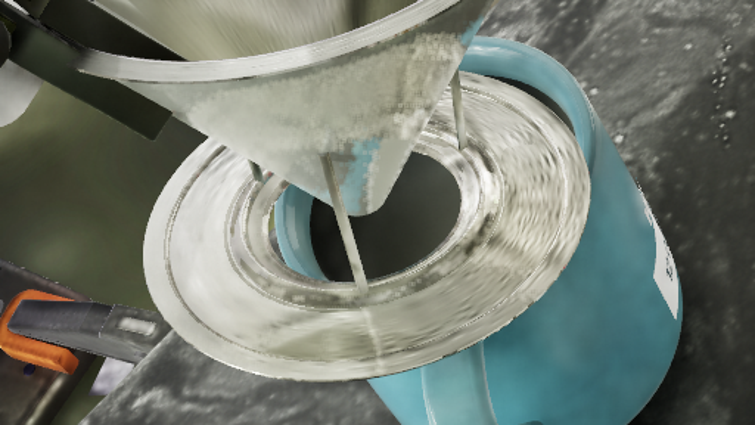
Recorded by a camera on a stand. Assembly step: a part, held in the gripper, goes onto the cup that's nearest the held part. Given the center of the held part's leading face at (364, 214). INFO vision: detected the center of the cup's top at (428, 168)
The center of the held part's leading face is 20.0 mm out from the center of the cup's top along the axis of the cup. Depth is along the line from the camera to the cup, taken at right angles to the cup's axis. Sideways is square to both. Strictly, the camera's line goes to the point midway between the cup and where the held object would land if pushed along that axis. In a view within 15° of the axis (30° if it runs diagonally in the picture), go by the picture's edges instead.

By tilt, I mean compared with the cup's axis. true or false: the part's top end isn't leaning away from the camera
false
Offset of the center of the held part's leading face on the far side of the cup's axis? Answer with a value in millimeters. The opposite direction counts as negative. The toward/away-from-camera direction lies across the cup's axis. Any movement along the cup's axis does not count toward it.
-19
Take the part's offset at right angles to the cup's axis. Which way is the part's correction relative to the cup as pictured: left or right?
Right
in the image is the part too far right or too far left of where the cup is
too far left
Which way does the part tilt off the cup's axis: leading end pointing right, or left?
left
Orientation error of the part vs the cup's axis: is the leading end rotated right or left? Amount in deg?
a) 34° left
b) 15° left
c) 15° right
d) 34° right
b
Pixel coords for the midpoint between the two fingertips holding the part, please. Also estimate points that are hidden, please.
(145, 81)
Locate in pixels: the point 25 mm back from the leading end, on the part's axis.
(341, 127)
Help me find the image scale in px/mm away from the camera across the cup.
3.1
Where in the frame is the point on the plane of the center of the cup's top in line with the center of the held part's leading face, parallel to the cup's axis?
(398, 262)
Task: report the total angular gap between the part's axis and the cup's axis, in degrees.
16
